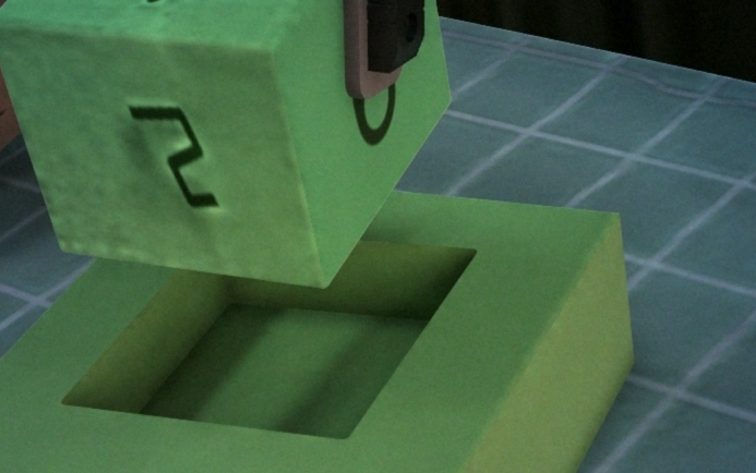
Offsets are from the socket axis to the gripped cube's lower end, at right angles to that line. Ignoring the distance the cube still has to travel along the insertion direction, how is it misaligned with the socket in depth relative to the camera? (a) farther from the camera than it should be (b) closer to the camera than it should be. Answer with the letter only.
a

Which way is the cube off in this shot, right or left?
It's off to the right.

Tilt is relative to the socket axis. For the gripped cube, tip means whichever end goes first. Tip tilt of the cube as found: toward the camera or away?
As found, the tip is tilted 7° away from the camera.

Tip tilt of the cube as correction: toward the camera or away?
As correction, the tip should be tilted 7° toward the camera.
